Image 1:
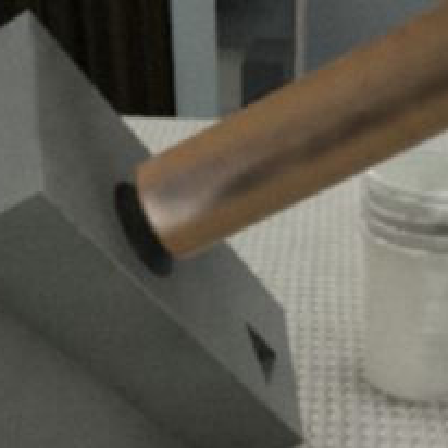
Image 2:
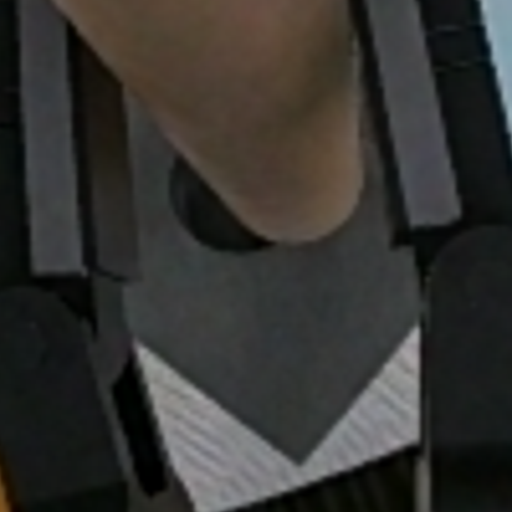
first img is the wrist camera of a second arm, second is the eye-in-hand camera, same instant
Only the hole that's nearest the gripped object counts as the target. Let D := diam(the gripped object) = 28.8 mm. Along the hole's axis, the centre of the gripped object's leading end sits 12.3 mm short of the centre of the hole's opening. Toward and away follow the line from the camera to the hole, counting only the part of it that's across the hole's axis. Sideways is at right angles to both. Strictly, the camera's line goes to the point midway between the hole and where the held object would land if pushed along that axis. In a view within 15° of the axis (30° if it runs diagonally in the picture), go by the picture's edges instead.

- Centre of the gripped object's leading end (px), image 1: (160, 213)
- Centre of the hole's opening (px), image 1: (144, 230)
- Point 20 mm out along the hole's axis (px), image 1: (198, 203)
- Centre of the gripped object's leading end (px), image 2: (293, 177)
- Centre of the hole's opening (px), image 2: (238, 185)
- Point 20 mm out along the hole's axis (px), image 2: (227, 171)
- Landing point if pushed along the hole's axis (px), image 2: (297, 186)
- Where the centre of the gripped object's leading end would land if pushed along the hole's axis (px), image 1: (127, 230)
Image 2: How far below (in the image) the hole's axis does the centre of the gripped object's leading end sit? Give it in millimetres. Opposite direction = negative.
0
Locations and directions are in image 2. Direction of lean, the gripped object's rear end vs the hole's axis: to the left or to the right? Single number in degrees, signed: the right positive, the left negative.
-0.1
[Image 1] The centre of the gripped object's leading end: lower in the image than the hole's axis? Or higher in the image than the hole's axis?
Higher
